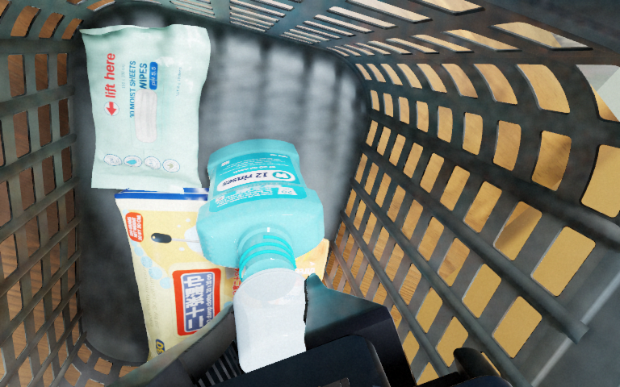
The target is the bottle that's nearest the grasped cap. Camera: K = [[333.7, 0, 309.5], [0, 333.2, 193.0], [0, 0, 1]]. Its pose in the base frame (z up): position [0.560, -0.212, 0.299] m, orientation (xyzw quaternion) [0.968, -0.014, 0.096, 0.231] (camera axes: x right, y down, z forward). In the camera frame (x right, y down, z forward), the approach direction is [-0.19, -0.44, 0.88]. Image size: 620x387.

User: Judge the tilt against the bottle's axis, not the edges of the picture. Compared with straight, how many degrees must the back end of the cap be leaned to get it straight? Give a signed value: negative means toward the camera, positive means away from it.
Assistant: -13°
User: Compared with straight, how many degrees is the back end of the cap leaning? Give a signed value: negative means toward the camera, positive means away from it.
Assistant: +13°
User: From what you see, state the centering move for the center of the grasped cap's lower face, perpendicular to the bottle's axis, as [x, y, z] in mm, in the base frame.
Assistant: [0.0, -2.8, 0.0]
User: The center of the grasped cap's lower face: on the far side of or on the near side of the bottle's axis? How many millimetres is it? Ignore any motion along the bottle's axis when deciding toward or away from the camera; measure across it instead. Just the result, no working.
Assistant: near side, 3 mm
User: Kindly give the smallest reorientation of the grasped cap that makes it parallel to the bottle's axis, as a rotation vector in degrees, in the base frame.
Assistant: [-12, -3, 0]
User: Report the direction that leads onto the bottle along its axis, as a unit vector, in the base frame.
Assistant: [0.00, 0.00, -1.00]
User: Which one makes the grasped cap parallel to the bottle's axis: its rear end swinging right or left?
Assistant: left
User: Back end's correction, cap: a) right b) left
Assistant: b
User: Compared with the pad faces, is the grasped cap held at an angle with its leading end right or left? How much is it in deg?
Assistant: 0 degrees
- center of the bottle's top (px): (269,281)
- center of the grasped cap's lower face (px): (271,289)
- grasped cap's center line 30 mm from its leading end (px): (282,354)
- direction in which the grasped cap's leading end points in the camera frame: [-0.24, -0.62, 0.75]
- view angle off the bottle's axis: 41 degrees
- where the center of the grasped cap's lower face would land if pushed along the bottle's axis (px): (269,277)
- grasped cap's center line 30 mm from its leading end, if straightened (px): (278,344)
